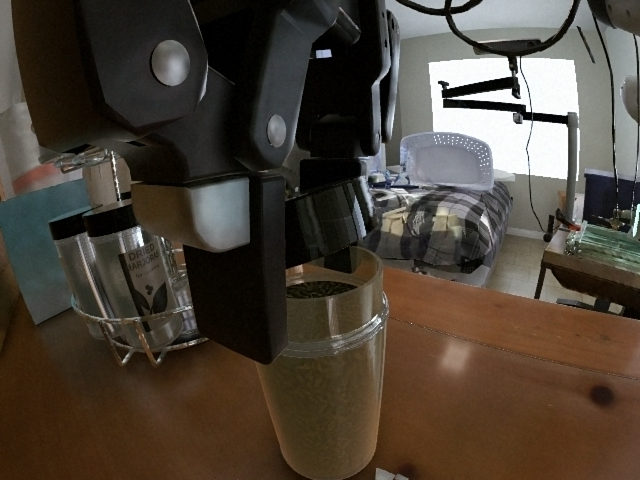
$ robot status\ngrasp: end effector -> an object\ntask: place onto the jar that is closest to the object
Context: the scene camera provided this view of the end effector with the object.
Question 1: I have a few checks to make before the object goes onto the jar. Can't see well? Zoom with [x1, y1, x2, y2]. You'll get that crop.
[110, 160, 390, 440]
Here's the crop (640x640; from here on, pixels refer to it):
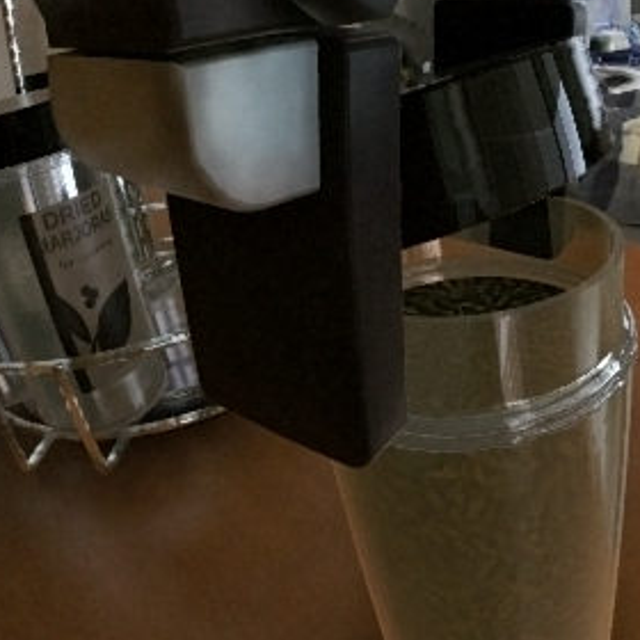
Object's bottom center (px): x=426, y=191
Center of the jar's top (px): x=461, y=241
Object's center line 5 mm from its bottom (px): x=413, y=151
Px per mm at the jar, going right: 8.2
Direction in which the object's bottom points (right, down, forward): [0.29, 0.94, 0.20]
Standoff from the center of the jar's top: 7.1 mm
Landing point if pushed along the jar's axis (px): x=432, y=247
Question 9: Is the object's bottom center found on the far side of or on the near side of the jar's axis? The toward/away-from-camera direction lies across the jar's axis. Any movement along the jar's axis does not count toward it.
Near side
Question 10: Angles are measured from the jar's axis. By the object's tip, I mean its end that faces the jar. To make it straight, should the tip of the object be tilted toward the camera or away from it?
The tip should be tilted 7° away from the camera.
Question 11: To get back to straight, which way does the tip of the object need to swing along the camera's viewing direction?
Away from the camera
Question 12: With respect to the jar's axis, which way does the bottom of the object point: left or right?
Right
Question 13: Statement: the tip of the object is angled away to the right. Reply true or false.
true
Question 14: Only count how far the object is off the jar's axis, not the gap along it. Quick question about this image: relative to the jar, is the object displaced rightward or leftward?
It's displaced leftward.
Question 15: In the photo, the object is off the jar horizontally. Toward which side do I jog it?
The right side
